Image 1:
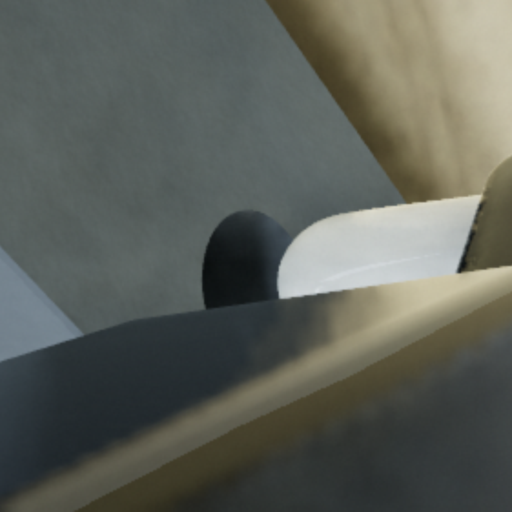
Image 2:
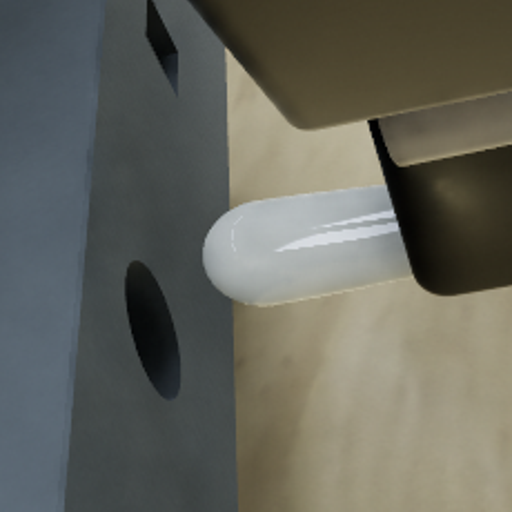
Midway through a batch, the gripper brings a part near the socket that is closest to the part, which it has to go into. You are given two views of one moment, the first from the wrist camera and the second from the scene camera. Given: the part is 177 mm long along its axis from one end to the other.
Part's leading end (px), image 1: (287, 290)
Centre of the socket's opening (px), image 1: (260, 293)
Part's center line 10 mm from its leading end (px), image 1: (372, 277)
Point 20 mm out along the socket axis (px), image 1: (410, 268)
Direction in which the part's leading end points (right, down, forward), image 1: [-0.88, 0.17, 0.45]
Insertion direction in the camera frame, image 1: [-0.82, 0.17, 0.55]
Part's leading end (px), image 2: (204, 261)
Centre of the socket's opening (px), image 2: (154, 329)
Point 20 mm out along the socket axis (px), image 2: (303, 287)
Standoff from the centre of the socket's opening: 8.9 mm
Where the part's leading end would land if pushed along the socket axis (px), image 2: (139, 281)
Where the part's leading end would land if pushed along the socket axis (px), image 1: (221, 301)
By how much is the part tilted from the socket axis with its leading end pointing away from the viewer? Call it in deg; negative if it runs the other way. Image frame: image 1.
-7
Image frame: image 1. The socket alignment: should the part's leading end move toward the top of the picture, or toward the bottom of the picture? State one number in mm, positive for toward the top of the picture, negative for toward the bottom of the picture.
0.2
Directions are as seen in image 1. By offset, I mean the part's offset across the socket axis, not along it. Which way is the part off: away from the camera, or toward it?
toward
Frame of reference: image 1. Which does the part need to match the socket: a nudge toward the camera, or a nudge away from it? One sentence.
It needs a nudge away from the camera.
